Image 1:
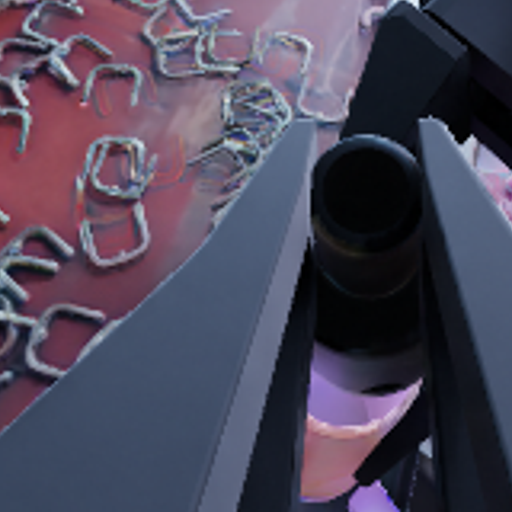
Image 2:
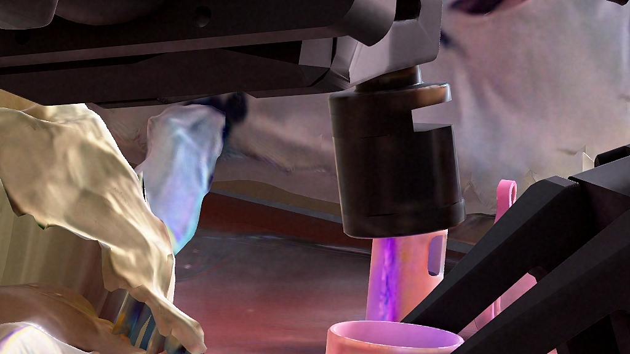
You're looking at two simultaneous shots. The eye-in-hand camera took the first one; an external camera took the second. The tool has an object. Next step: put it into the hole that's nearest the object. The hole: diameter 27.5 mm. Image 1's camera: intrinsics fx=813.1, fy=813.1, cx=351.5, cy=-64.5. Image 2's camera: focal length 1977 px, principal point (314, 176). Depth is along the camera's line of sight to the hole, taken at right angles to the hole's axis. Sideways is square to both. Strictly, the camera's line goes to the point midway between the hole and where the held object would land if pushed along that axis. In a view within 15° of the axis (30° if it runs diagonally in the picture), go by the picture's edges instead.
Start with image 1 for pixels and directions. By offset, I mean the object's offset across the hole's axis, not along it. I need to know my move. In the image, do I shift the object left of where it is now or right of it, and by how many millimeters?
Left of it, 1.4 mm

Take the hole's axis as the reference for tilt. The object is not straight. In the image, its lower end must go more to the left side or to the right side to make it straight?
left

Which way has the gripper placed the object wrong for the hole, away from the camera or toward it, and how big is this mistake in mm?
Toward the camera, 1.5 mm.

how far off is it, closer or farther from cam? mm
closer, 1.5 mm

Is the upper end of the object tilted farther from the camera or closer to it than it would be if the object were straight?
closer
